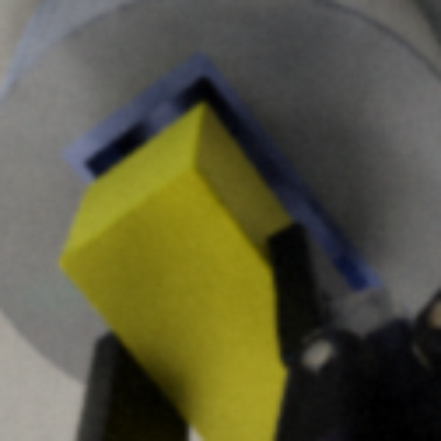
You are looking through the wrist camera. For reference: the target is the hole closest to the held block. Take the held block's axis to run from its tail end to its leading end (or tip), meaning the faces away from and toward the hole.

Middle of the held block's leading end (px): x=230, y=257
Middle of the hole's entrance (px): x=231, y=226
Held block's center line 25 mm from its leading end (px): x=229, y=331
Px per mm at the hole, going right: 4.9
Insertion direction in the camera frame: [-0.03, -0.42, 0.91]
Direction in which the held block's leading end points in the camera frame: [-0.01, -0.31, 0.95]
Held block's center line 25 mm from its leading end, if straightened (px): x=232, y=344
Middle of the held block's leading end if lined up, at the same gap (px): x=231, y=257
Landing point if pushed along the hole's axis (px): x=230, y=226

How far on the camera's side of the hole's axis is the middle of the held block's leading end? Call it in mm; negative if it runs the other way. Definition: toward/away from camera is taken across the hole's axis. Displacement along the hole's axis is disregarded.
-0.1

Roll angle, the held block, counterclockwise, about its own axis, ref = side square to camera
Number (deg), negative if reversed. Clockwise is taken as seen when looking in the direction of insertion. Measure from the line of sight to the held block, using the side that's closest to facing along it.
34.7

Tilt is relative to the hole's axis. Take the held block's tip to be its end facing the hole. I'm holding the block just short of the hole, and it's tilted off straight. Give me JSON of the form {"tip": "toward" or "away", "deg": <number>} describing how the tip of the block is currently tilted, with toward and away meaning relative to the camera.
{"tip": "away", "deg": 6.6}

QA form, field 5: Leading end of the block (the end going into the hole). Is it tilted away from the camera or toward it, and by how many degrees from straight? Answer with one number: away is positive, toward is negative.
6.6°
